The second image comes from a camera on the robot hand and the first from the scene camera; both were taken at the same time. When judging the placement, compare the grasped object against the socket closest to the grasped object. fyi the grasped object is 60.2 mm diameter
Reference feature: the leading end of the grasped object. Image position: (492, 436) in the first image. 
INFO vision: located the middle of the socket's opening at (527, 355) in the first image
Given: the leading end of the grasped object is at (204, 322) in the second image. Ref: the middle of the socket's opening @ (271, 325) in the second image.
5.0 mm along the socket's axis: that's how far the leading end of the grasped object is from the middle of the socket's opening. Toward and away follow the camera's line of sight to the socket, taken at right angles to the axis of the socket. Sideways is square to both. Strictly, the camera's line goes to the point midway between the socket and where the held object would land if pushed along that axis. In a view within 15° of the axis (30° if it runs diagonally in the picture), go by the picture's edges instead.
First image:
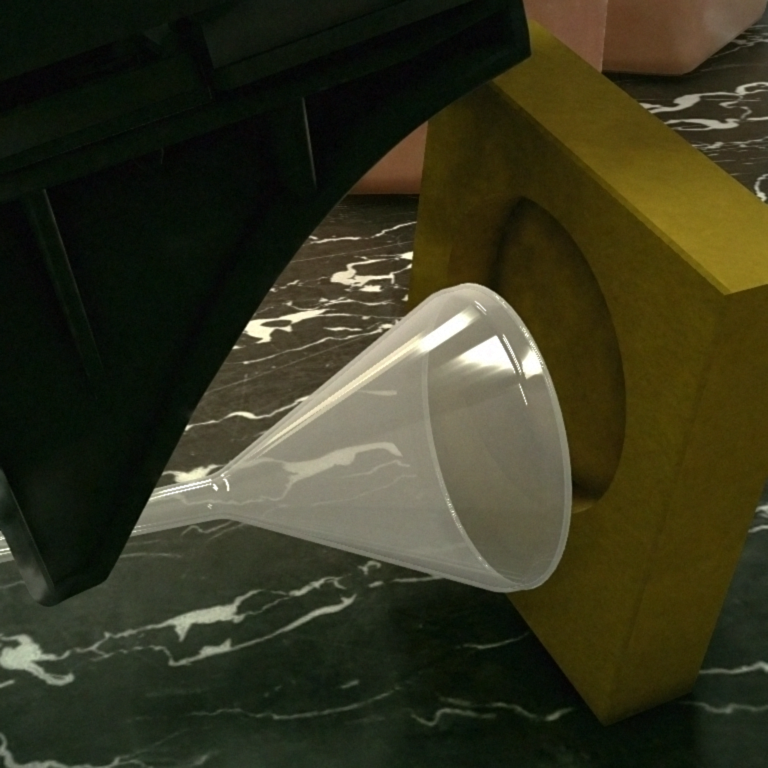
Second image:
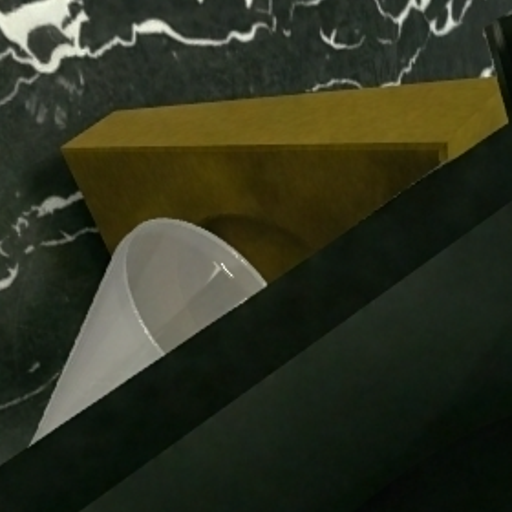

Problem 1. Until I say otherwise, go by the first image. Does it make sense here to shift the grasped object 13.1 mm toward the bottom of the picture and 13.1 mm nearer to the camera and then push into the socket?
No. That move goes the wrong way. Tilt the grasped object's rear end 3 deg toward the bottom of the picture and 2 deg nearer to the camera, pivoting on its leading end. Shift the grasped object 13.1 mm toward the top of the picture and 13.1 mm nearer to the camera. Then slide it straight in.
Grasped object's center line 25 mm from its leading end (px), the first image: (374, 462)
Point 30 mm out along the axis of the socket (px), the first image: (385, 392)
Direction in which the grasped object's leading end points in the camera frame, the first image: [0.91, -0.18, 0.36]
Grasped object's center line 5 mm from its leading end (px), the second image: (191, 333)
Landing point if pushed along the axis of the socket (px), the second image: (216, 311)
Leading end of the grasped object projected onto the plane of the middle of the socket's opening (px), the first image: (514, 430)
